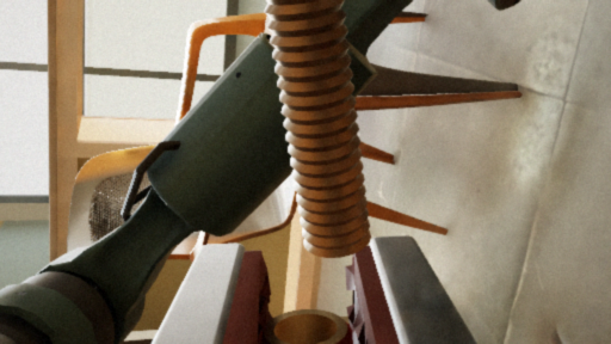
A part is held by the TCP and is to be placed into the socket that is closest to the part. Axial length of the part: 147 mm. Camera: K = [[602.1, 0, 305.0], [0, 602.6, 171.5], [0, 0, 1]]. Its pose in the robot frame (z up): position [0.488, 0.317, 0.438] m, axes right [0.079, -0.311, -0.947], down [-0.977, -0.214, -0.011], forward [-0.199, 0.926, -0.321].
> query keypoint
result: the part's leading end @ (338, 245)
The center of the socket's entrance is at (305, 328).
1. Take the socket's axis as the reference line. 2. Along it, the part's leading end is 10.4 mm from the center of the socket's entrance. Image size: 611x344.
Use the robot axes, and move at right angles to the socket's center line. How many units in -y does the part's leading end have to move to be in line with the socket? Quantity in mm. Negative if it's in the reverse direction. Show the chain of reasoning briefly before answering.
Move right ≈ -3.5 mm, along [0.12, -0.32, -0.94]
Move away from the camera ≈ 3.6 mm, along [0.04, 0.95, -0.32]
y: -3.5 × -0.32 + 3.6 × 0.95 = 4.5 mm
Answer: -4.5
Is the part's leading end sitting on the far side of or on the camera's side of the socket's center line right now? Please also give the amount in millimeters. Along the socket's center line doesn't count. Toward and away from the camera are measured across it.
3.6 mm to the camera's side
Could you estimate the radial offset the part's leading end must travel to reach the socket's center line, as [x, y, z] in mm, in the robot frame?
[-0.3, 4.5, 2.2]
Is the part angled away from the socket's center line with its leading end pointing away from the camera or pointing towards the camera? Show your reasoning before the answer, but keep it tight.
If it were straight, the part would be seen about 69° from end-on
It's seen about 57° from end-on
Its rear end leans 69 - 57 = 12° towards the camera, so its leading end points away from the camera
Answer: Away
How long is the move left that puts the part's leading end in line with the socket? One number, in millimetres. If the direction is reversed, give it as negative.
3.5
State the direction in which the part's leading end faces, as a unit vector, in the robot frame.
[-0.94, 0.17, -0.28]
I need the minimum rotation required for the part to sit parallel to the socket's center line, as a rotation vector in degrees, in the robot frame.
[-1, 9, 10]
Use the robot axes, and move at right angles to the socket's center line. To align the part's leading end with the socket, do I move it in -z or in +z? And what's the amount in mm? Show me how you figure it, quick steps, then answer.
Move right ≈ -3.5 mm, along [0.12, -0.32, -0.94]
Move away from the camera ≈ 3.6 mm, along [0.04, 0.95, -0.32]
z: -3.5 × -0.94 + 3.6 × -0.32 = 2.1 mm
Answer: 2.1 mm +z
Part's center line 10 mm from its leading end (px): (324, 149)
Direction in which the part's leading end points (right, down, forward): [0.14, 0.89, 0.43]
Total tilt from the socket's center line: 13°
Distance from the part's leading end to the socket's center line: 5.0 mm
